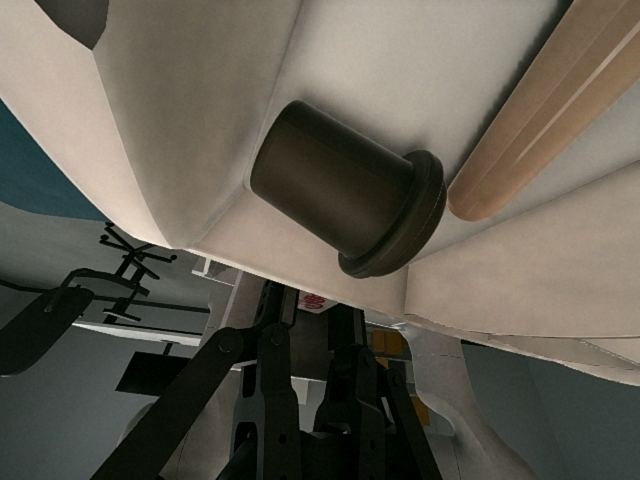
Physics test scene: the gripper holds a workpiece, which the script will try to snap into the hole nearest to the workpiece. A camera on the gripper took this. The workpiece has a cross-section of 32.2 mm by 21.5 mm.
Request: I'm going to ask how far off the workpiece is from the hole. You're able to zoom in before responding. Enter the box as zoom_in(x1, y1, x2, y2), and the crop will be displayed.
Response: zoom_in(230, 240, 330, 340)
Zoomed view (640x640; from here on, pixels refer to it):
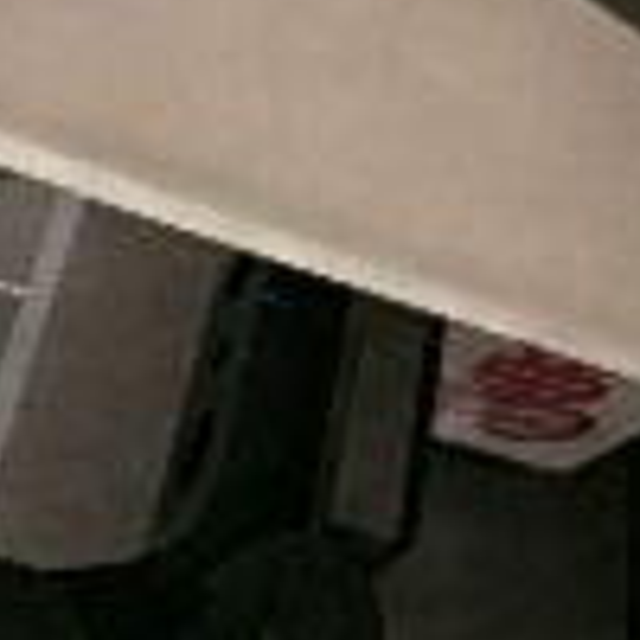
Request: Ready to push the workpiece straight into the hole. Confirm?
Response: No. Tilt the workpiece's rear end 5° left and 5° down in the image, pivoting on its leading end. Shift the workpiece 1 mm up in the image. Then guide it straight in.
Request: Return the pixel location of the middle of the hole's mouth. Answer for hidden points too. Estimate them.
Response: [444, 336]
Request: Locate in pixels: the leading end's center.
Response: [443, 341]
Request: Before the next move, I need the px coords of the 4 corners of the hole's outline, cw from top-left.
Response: [315, 187], [596, 275], [574, 487], [264, 408]
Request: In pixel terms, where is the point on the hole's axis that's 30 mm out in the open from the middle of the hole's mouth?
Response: [574, 248]
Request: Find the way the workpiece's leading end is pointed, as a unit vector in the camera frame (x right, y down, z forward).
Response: [-0.54, 0.51, 0.67]
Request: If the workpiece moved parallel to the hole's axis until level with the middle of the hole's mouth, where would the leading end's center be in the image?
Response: [435, 347]
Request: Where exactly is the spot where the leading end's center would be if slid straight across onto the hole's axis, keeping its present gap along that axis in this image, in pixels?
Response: [452, 331]
